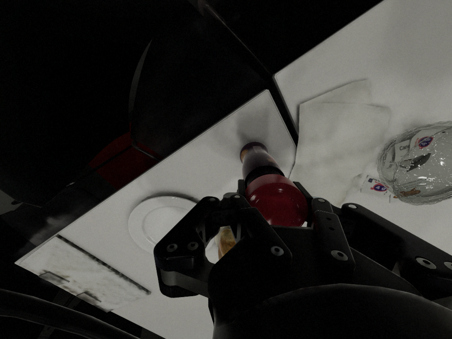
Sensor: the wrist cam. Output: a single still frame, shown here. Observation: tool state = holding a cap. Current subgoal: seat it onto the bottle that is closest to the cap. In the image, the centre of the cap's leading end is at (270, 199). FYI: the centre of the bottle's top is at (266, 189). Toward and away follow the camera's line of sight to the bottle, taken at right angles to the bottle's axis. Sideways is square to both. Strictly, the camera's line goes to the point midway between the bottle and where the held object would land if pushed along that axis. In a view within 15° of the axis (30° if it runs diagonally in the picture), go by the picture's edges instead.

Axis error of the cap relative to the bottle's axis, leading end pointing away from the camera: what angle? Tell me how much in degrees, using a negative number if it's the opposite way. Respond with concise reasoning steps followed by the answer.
If it were straight, the cap would be seen about 40° from end-on
It's seen about 29° from end-on
Its rear end leans 40 - 29 = 11° closer to the camera, so its leading end points farther from the camera
Answer: 11
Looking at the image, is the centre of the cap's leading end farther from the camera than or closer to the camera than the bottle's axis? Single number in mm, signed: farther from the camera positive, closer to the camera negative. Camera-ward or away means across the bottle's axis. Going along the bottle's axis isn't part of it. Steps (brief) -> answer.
Leading end at (270, 199), bottle at (266, 189)
Gap along the axis ≈ 32.9 mm
Pushed straight on, it lands at (263, 181)
Its miss has a component of 9.1 px closer to the camera
Scale that way ≈ 0.75 px/mm
Offset = 9.1 / 0.75 = 12.1 mm
Answer: -12.1
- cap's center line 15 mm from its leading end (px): (274, 208)
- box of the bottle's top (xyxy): [248, 173, 285, 204]
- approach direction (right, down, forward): [0.01, -0.45, 0.89]
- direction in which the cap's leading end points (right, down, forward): [0.08, -0.30, 0.95]
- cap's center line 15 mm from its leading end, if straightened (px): (274, 210)
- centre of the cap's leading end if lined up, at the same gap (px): (274, 209)
